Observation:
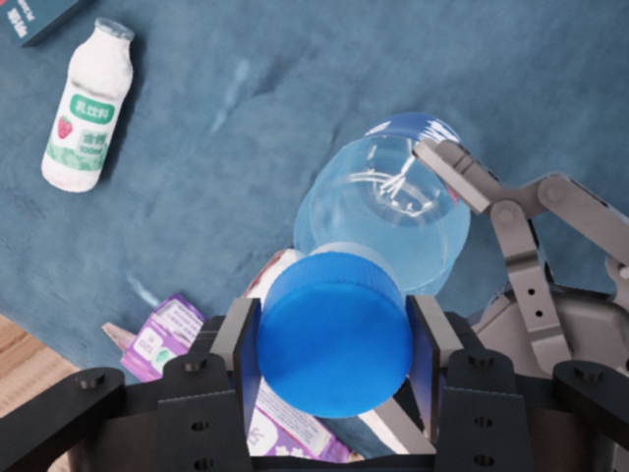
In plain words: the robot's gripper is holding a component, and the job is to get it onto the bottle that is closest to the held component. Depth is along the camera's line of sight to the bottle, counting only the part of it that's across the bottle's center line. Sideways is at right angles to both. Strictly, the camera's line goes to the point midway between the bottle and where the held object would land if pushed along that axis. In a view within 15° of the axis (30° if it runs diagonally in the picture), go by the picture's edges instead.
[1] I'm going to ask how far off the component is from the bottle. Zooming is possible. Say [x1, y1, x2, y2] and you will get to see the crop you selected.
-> [250, 170, 480, 400]
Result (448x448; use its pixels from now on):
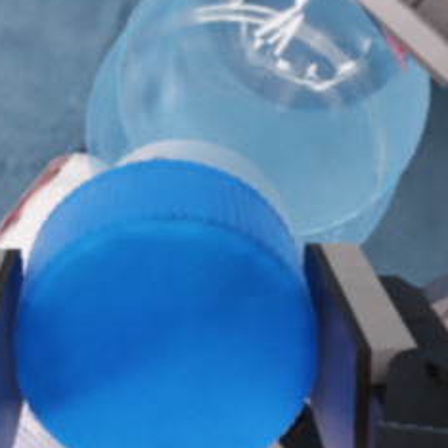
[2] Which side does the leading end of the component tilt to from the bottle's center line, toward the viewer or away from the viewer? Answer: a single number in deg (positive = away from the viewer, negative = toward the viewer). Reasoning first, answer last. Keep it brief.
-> Leading end at [163, 286]
20 mm back along its center line: [165, 358]
If it were straight, that would be at [127, 357]
The difference has a component of 13.4 px toward the viewer
At about 6.45 px/mm, that's 13.4 / 6.45 = 2.1 mm
Its tail end leans asin(2.1 / 20) = 6° that way, so its leading end points away from the viewer
=> 6
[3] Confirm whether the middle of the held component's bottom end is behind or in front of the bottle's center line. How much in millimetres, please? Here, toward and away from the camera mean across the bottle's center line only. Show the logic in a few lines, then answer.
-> Leading end at [163, 286], bottle at [189, 236]
Gap along the axis ≈ 19.0 mm
Pushed straight on, it lands at [190, 233]
Its miss has a component of 3.2 px toward the viewer
Scale that way ≈ 5.45 px/mm
Offset = 3.2 / 5.45 = 0.6 mm
=> In front, 0.6 mm
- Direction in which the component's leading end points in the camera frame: [0.02, -0.33, 0.94]
